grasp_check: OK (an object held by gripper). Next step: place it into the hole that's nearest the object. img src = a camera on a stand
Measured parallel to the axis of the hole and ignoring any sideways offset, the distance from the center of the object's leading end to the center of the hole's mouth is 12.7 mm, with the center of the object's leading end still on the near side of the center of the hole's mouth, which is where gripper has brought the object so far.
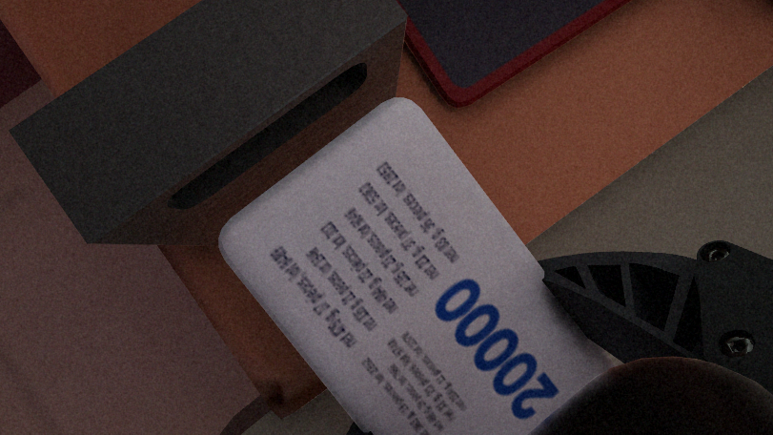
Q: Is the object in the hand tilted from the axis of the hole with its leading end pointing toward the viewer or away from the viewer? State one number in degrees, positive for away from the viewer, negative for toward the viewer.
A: -9

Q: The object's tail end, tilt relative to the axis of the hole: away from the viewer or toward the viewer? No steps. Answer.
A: Away

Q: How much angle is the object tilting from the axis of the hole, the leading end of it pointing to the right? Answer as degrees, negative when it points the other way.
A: -1

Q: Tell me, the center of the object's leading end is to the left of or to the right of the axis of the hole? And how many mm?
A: 4.2 mm right

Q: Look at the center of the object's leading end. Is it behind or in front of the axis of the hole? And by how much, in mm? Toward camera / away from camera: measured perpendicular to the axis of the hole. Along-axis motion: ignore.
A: 6.7 mm in front

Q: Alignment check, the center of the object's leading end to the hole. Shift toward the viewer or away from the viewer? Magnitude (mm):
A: 6.7 mm away

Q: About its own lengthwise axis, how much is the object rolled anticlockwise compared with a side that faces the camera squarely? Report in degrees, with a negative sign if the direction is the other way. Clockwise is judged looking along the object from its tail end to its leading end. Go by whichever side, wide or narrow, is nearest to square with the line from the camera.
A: -1
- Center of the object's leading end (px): (307, 159)
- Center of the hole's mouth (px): (273, 137)
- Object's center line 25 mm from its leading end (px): (361, 229)
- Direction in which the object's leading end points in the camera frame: [-0.61, -0.79, -0.07]
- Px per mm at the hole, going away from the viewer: 0.8
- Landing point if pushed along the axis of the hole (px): (281, 124)
